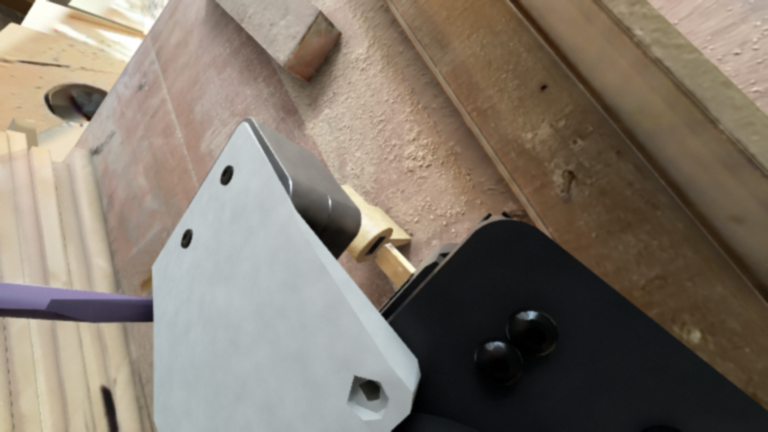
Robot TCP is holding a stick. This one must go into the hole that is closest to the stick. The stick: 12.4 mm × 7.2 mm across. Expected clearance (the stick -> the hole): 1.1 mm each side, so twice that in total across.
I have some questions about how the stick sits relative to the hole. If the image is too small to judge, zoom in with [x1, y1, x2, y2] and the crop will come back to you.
[330, 210, 430, 310]
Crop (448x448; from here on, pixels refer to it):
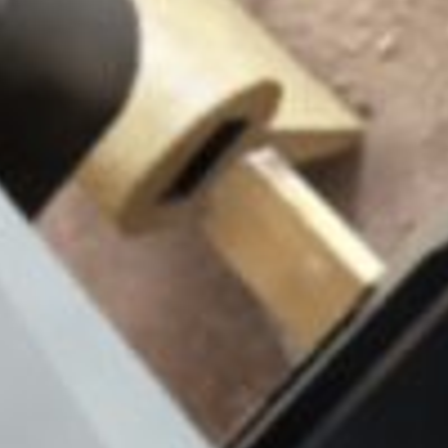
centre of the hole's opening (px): (204, 160)
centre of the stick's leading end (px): (227, 181)
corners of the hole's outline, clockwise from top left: (223, 120), (253, 118), (186, 198), (153, 204)
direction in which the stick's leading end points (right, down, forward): [-0.67, -0.66, 0.34]
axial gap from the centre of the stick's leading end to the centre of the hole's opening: 4.6 mm
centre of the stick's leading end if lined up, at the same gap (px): (227, 185)
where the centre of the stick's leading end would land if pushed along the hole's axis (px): (202, 156)
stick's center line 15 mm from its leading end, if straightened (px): (309, 267)
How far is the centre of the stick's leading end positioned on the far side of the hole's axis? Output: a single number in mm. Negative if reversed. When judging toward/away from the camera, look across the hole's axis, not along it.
-1.8
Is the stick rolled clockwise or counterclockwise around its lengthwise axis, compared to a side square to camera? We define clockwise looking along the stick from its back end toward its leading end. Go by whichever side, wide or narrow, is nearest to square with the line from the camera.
counterclockwise
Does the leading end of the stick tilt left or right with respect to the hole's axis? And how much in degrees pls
0°
